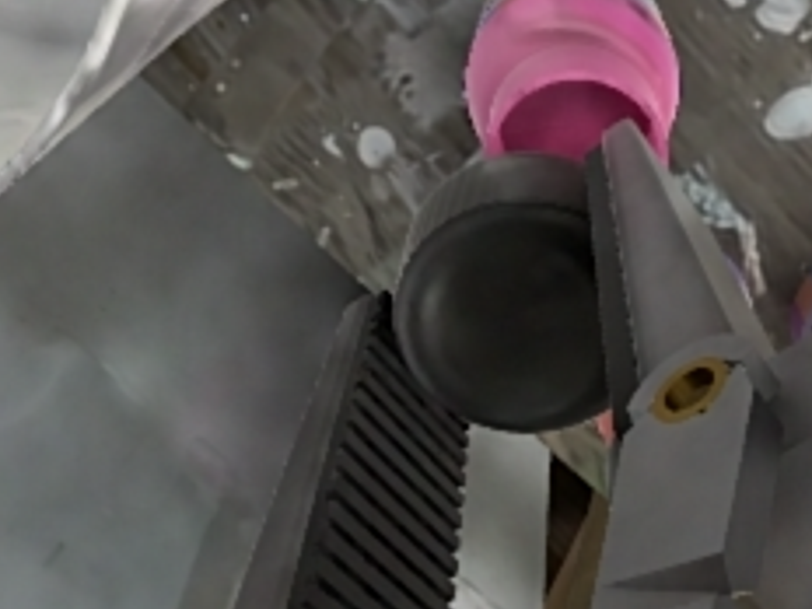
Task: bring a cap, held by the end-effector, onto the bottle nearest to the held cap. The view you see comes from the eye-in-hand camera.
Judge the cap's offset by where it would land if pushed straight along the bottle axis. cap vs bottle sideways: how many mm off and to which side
7 mm, left
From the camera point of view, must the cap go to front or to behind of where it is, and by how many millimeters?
To front, 11 mm
